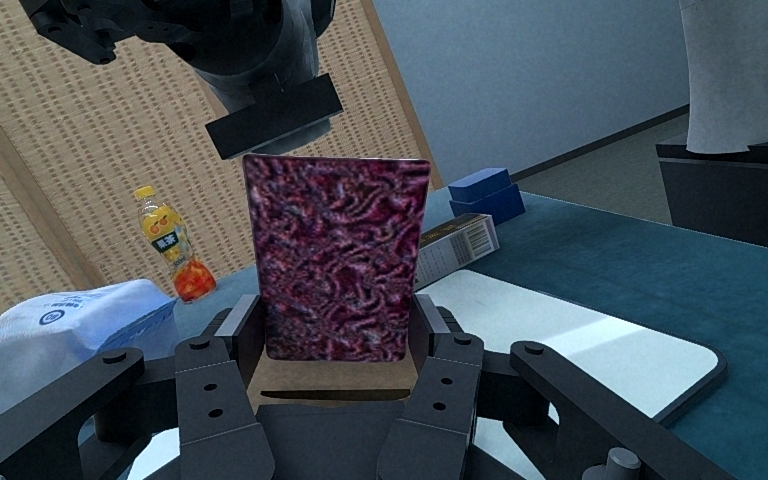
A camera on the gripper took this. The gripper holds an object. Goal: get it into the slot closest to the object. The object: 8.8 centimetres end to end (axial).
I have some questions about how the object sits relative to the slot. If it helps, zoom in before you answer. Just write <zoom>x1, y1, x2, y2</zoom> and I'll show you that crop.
<zoom>120, 30, 570, 480</zoom>
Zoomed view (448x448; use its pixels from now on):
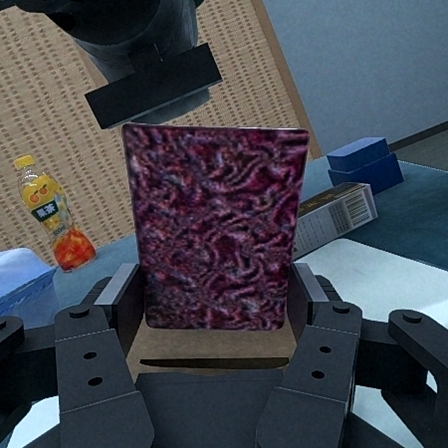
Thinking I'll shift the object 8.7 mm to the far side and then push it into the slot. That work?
Not yet. That move goes the wrong way. Tilt the object's back end 8.2° to the far side, pivoting on its leading end. Shift the object 8.7 mm to the near side. Then guide it straight in.
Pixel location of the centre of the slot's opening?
[215, 364]
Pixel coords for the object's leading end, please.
[216, 329]
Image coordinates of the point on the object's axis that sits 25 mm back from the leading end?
[216, 284]
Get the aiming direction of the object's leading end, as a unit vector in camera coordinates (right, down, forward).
[-0.07, 0.85, 0.53]
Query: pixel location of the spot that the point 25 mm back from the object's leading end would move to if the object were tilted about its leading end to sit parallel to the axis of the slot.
[216, 278]
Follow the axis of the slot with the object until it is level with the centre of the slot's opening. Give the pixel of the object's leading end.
[215, 348]
